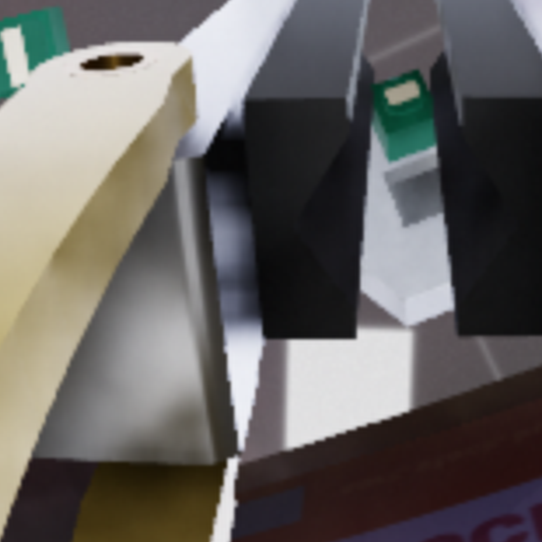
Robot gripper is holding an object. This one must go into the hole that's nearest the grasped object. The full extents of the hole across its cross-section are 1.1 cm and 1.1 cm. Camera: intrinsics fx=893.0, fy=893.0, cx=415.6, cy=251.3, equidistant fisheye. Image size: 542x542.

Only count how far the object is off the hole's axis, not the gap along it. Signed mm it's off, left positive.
2.5 mm

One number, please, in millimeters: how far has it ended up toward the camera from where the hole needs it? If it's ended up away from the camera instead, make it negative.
+1.5 mm

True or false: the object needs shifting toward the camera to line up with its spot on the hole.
False
